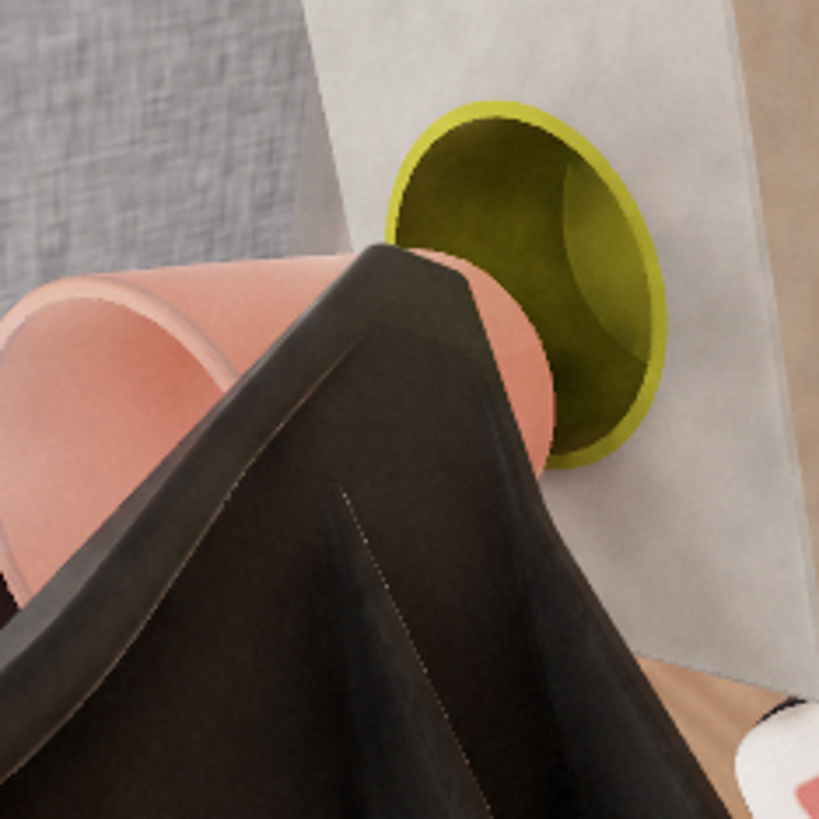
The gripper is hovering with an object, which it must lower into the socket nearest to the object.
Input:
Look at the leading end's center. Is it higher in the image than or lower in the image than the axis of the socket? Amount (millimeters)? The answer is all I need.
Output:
lower, 7.6 mm
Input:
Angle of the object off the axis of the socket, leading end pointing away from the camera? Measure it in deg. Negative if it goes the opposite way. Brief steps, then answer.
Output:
If it were straight, the object would be seen about 51° from end-on
It's seen about 38° from end-on
Its tail end leans 51 - 38 = 13° towards the camera, so its leading end points away from the camera
So: 13
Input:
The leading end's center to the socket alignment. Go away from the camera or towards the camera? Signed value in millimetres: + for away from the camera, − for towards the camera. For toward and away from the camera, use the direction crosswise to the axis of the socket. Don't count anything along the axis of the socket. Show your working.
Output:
Leading end at (440, 386), socket at (510, 292)
Gap along the axis ≈ 6.7 mm
Pushed straight in, it lands at (480, 371)
Its miss has a component of 55.3 px away from the camera
Scale that way ≈ 5.71 px/mm
Offset = 55.3 / 5.71 = 9.7 mm
So: -9.7
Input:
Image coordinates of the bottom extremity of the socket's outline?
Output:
(571, 456)
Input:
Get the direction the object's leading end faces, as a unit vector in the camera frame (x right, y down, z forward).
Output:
[0.66, -0.23, 0.72]
